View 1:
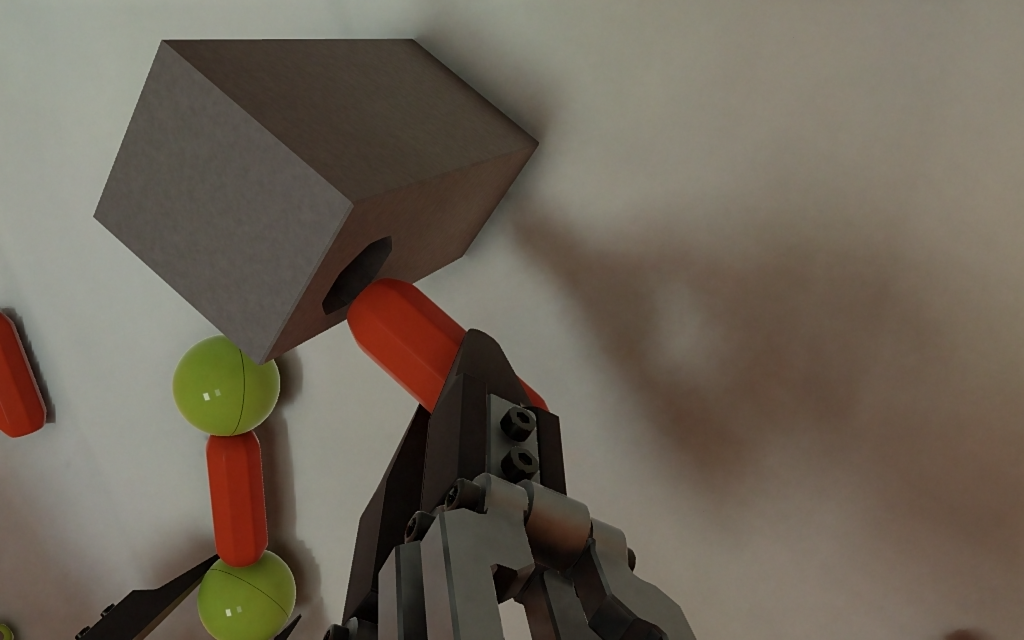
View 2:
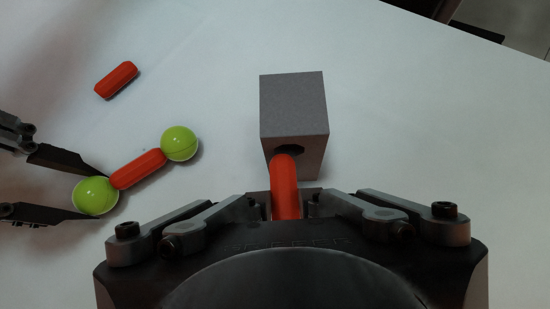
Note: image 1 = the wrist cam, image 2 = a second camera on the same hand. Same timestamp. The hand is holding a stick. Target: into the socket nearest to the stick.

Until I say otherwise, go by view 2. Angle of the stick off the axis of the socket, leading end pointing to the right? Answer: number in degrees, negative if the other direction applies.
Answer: -1
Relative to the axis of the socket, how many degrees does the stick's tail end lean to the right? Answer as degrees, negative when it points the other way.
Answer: 1
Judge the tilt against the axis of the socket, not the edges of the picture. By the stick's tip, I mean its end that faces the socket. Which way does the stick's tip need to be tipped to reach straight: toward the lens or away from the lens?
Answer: Toward the lens, by 4°.
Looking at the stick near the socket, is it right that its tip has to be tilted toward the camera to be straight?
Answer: Yes
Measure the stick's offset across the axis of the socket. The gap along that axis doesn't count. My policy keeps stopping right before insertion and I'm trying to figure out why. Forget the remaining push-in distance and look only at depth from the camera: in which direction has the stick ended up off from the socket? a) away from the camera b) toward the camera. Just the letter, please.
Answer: a
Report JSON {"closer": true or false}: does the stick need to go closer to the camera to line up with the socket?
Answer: {"closer": true}
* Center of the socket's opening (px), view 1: [358, 275]
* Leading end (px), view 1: [366, 298]
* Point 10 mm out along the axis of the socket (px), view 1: [392, 305]
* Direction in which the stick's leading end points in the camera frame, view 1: [-0.75, -0.64, 0.17]
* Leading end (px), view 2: [281, 157]
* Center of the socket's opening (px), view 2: [289, 150]
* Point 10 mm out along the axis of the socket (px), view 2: [289, 164]
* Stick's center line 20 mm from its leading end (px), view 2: [283, 184]
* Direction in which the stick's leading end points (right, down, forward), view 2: [-0.05, -0.89, 0.45]
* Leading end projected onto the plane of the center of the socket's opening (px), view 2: [281, 153]
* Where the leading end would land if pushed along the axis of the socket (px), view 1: [355, 289]
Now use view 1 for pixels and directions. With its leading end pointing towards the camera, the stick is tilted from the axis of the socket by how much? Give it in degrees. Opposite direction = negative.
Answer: -4
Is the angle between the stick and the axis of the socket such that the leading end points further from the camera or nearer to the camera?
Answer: Further
